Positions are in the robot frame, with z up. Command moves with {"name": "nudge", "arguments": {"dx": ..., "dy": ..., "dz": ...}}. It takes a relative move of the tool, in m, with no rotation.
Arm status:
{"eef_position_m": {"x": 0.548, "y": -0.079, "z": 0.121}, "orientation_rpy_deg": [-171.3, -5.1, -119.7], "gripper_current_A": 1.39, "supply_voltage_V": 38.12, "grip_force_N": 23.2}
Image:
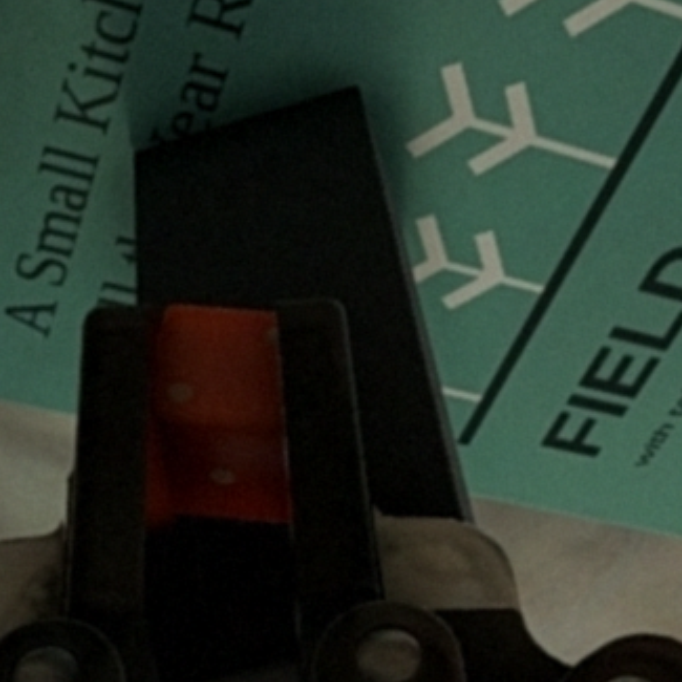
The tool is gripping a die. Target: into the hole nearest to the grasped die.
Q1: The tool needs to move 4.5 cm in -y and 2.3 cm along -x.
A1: {"name": "nudge", "arguments": {"dx": -0.023, "dy": -0.045, "dz": 0.000}}
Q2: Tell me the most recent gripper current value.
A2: 1.39 A
